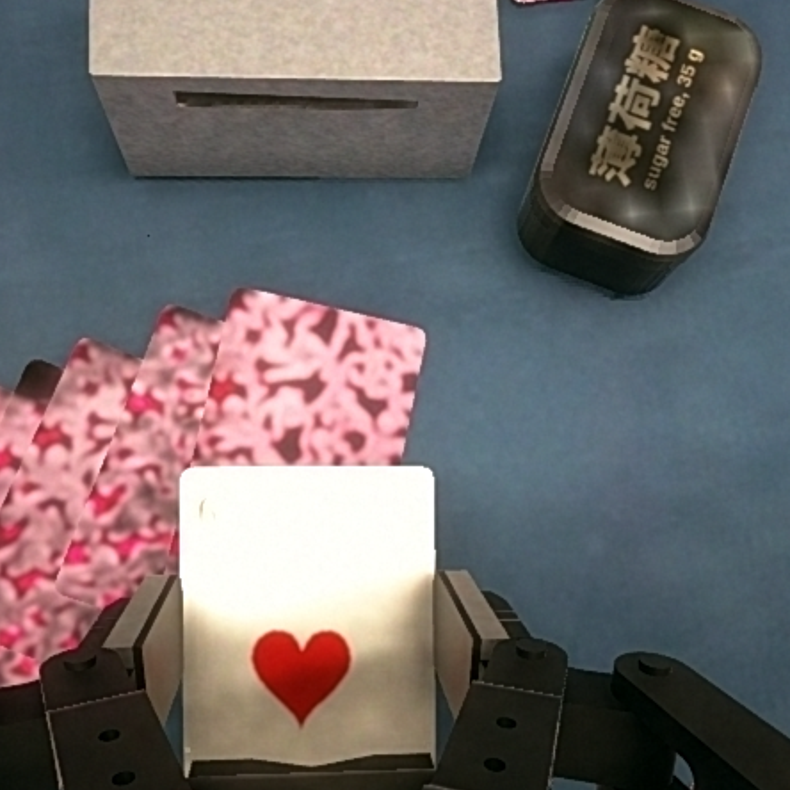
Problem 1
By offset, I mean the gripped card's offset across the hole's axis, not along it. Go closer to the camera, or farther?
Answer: Farther.

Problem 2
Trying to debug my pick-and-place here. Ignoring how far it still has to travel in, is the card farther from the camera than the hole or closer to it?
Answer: Closer

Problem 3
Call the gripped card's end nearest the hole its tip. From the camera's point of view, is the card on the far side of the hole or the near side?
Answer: The near side

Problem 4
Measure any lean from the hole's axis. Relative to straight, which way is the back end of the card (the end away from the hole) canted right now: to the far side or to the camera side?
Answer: Far side

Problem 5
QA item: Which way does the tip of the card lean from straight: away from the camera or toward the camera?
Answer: The tip leans 8.2° toward the camera.
